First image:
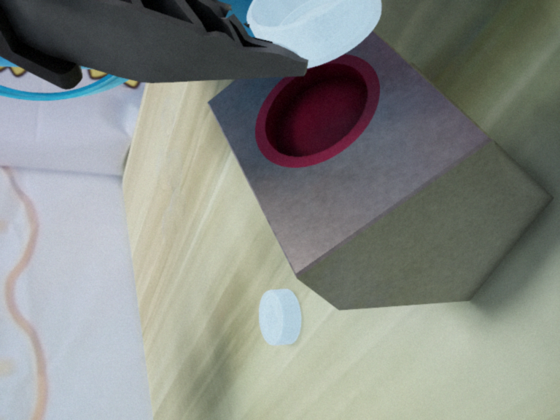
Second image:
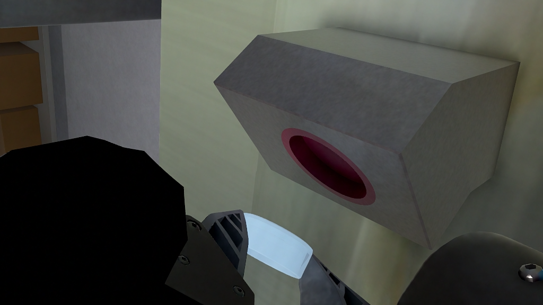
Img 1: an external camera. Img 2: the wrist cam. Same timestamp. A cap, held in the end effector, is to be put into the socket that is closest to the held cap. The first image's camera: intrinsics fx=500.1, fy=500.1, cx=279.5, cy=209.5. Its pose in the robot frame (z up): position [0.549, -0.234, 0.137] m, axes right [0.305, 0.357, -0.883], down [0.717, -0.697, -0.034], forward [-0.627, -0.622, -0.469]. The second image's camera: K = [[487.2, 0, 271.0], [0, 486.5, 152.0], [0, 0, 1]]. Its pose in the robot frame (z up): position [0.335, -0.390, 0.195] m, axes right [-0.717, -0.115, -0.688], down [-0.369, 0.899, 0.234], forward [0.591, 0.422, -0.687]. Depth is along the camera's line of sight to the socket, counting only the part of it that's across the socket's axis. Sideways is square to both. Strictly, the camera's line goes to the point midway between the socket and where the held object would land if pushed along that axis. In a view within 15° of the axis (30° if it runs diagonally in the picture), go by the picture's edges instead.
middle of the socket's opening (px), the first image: x=313, y=108
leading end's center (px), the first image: x=323, y=31
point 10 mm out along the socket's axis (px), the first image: x=299, y=88
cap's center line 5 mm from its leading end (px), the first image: x=316, y=15
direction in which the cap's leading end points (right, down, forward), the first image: [0.42, 0.61, 0.68]
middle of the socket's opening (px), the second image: x=326, y=167
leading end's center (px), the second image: x=278, y=231
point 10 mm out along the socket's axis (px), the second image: x=311, y=187
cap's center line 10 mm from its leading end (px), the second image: x=266, y=253
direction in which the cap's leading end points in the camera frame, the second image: [0.47, -0.84, 0.27]
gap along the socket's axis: 28.0 mm
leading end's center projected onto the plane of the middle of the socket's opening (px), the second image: x=319, y=178
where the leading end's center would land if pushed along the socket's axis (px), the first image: x=361, y=97
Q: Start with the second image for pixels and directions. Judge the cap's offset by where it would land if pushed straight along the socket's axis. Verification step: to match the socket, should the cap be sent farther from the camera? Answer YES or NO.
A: NO
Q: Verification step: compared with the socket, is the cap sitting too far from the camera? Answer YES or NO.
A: YES
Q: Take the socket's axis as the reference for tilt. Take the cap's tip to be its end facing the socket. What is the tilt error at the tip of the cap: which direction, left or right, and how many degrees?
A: Left, 10.5°
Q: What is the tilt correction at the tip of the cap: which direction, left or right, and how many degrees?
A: Right, 10.5°
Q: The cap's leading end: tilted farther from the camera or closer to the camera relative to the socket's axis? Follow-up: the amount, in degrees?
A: 2.0° closer
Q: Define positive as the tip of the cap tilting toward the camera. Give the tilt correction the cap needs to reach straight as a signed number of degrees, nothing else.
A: -2.0
